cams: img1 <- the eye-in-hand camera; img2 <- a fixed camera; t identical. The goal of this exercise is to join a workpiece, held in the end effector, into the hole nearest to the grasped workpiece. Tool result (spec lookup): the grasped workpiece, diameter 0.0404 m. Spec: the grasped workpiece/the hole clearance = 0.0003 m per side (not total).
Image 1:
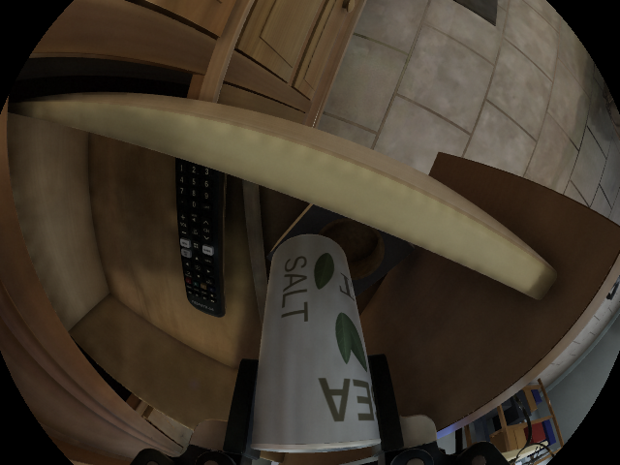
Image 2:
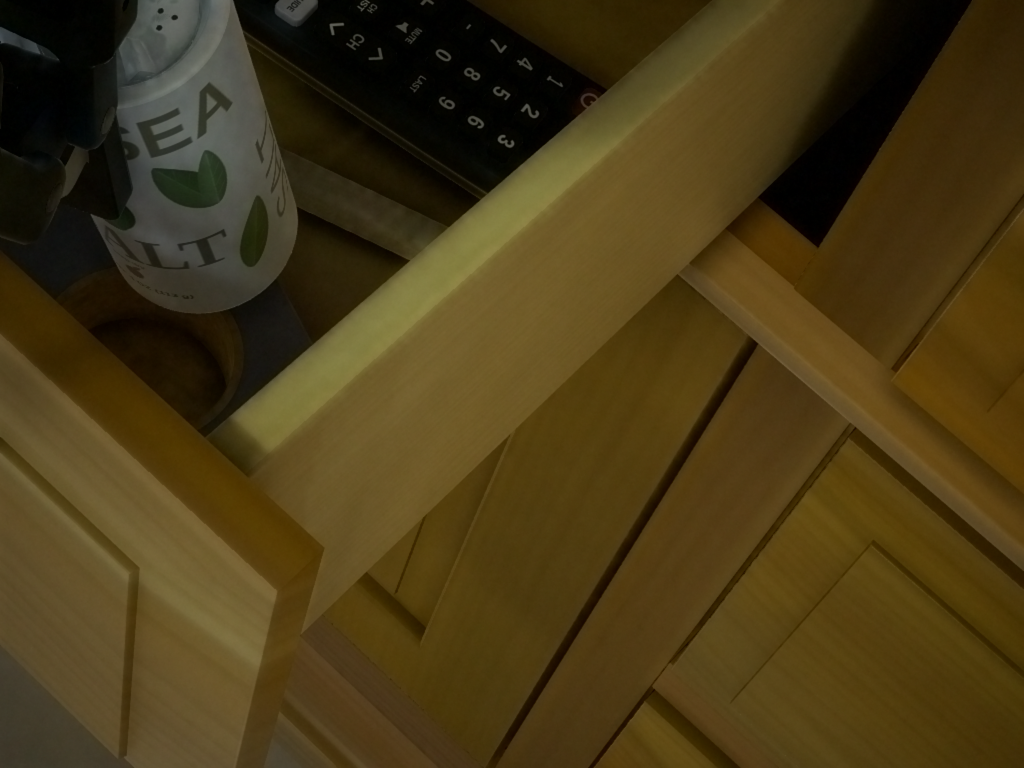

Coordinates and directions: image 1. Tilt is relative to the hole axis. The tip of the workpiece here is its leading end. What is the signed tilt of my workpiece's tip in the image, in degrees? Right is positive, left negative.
-13°
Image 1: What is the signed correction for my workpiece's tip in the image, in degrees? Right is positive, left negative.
13°
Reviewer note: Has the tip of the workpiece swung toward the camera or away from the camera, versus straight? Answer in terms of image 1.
The tip has swung 8° toward the camera.
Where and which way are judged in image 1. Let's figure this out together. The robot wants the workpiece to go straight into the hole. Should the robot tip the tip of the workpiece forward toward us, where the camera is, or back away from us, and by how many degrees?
Back away from us, 8 degrees.
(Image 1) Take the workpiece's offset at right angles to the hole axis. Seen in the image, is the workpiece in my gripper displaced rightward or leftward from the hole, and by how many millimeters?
Leftward, 21.4 mm
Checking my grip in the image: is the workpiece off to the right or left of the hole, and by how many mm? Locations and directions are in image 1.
Left, 21.4 mm
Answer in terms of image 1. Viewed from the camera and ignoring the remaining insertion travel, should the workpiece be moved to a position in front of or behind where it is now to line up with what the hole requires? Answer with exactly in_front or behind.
behind
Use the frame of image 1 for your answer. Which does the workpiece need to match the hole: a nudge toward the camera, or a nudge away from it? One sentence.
It needs a nudge away from the camera.
